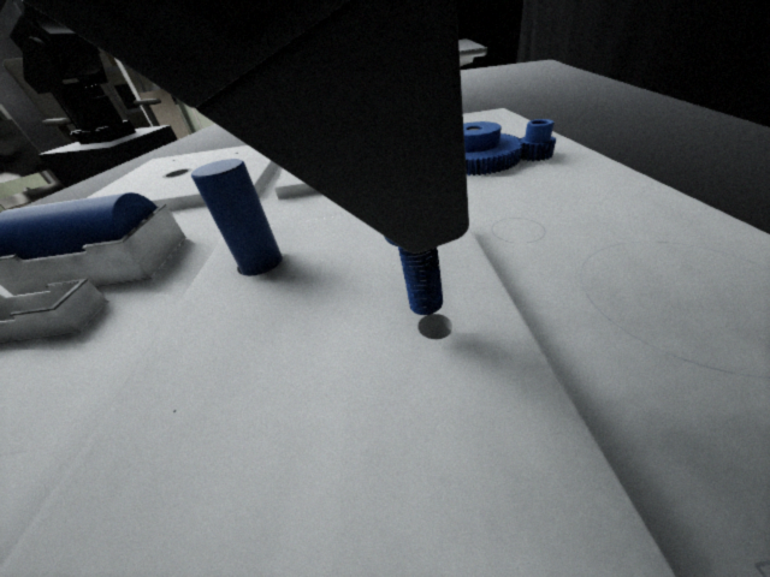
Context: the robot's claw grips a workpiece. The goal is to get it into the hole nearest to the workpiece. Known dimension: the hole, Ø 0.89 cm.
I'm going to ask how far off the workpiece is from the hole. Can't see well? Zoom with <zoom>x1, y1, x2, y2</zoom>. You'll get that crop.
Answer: <zoom>370, 230, 530, 390</zoom>
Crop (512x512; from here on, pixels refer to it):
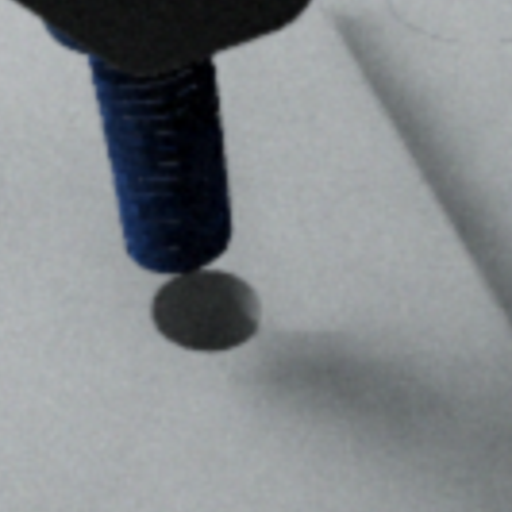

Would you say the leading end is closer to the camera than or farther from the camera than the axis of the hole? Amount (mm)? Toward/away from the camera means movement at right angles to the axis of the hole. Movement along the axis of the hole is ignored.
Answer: Closer, 1.3 mm

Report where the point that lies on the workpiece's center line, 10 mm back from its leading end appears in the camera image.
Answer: (163, 134)

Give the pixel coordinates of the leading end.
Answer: (178, 237)

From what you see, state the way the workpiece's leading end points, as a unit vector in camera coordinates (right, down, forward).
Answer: [0.19, 0.76, 0.62]

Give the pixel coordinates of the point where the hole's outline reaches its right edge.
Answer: (263, 307)

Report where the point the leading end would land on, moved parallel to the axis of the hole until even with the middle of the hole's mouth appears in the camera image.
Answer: (181, 319)

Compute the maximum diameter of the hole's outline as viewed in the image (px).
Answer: 110 px

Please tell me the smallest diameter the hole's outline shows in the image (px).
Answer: 80 px

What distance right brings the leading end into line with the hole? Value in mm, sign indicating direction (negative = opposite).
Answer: 2.1

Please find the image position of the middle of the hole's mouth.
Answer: (207, 308)
